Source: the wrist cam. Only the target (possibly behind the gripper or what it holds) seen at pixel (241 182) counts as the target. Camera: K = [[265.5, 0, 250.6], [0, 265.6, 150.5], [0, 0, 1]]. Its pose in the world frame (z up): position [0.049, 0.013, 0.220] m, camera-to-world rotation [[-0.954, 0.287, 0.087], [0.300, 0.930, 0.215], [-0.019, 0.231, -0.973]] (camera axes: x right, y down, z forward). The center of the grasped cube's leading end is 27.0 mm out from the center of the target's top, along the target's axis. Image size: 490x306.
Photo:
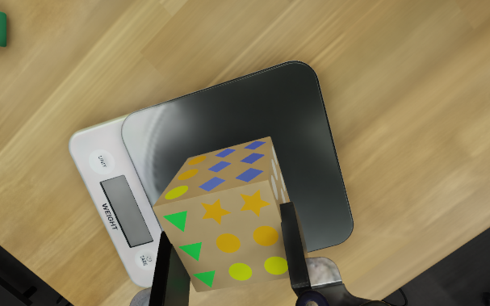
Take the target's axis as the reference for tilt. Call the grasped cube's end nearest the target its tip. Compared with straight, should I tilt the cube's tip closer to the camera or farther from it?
Farther from the camera.
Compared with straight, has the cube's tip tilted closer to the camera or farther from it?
Closer to the camera.
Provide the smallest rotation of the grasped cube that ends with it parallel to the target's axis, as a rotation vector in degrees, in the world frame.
[8, -6, 0]
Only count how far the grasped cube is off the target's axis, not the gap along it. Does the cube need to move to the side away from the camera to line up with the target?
Yes
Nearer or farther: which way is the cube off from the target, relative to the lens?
Nearer
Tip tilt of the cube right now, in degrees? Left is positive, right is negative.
-2°
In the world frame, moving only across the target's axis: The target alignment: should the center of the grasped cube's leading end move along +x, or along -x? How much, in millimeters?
4.4 mm +x
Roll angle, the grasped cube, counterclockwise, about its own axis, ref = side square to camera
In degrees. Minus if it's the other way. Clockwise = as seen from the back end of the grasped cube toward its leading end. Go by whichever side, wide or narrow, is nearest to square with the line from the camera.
29
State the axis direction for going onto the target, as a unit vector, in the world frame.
[0.00, 0.00, -1.00]
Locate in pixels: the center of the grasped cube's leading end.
(241,184)
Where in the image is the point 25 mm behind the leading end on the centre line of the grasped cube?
(236,206)
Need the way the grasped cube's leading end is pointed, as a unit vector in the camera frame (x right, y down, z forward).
[0.08, -0.39, 0.92]
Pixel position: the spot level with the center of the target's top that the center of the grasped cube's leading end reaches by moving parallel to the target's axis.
(243,171)
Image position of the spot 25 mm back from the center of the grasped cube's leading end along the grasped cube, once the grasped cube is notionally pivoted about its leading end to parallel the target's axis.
(239,199)
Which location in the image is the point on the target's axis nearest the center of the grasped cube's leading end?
(238,196)
